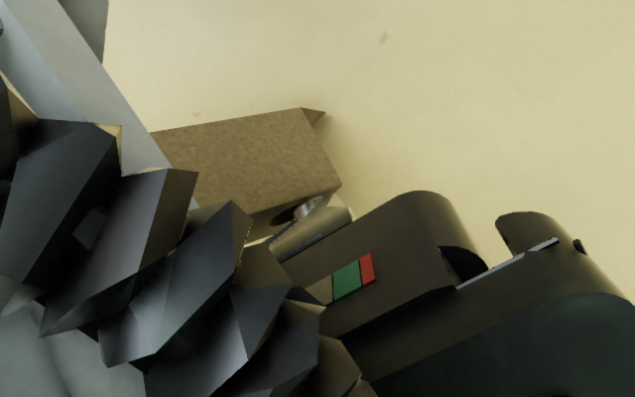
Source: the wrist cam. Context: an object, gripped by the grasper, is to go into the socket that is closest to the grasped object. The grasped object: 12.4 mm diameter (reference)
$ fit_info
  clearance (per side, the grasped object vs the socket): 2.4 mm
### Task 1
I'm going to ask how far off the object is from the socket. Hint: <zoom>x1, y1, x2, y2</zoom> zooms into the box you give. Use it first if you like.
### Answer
<zoom>250, 140, 370, 260</zoom>
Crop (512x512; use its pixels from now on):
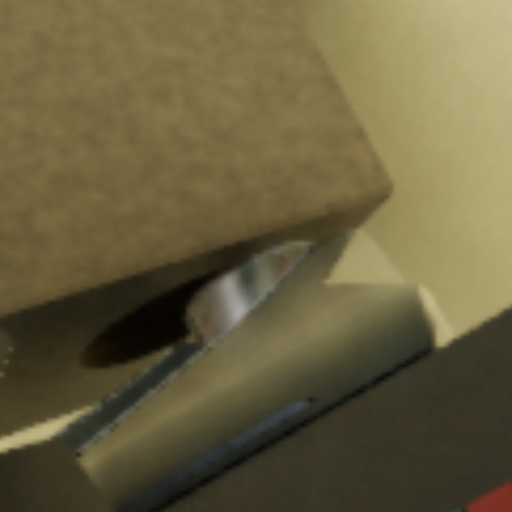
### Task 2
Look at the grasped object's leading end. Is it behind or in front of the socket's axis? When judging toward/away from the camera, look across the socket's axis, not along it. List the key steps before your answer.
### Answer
Leading end at (252, 278), socket at (176, 316)
Gap along the axis ≈ 0.9 mm
Pushed straight in, it lands at (247, 268)
Its miss has a component of 9.8 px toward the viewer
Scale that way ≈ 3.02 px/mm
Offset = 9.8 / 3.02 = 3.2 mm
Answer: In front
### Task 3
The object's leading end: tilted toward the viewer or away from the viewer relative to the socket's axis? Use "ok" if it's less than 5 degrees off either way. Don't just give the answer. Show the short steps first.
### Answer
If it were straight, the object would be seen about 76° from end-on
It's seen about 75° from end-on
Its tail end leans 76 - 75 = 1° toward the viewer, so its leading end points away from the viewer
Answer: ok
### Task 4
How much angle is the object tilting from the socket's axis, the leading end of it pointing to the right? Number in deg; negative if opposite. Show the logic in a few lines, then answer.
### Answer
Leading end at (252, 278)
10 mm back along its center line: (309, 389)
If it were straight, that would be at (311, 390)
The difference has a component of 1.2 px to the left
At about 12.95 px/mm, that's 1.2 / 12.95 = 0.1 mm
Its tail end leans asin(0.1 / 10) = 1° that way, so its leading end points to the right
Answer: 1
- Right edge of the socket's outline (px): (271, 267)
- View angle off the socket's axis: 76 degrees
